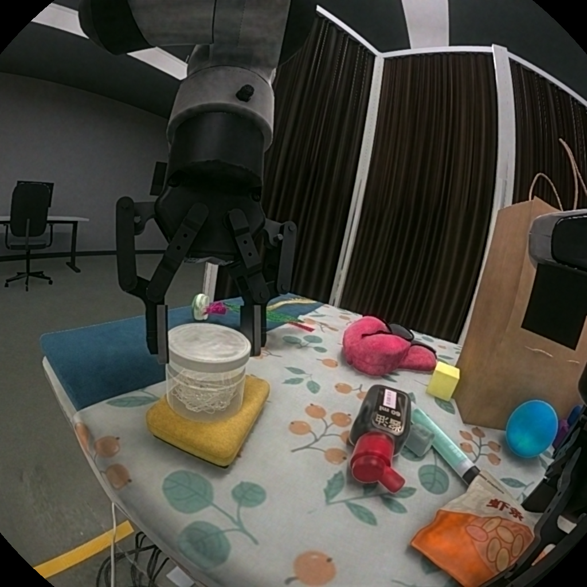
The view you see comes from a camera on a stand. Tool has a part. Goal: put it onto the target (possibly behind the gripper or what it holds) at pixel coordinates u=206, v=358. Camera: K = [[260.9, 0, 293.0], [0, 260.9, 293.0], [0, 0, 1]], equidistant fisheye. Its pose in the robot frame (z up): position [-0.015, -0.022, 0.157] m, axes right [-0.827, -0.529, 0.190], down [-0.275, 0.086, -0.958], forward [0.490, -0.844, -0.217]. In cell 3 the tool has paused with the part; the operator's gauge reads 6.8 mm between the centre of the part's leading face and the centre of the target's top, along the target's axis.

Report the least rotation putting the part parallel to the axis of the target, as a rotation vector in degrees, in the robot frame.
[0, 0, 0]

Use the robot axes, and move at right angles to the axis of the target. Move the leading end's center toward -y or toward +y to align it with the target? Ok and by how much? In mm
+y, 0.2 mm

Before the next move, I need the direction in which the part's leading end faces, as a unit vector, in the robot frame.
[0.00, -0.01, -1.00]
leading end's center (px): [207, 349]
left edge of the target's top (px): [167, 353]
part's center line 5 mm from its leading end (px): [207, 343]
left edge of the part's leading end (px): [165, 345]
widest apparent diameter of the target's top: 79 px
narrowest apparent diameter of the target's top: 39 px
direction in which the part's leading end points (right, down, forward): [-0.19, 0.96, 0.22]
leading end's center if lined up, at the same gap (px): [207, 349]
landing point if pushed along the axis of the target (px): [206, 358]
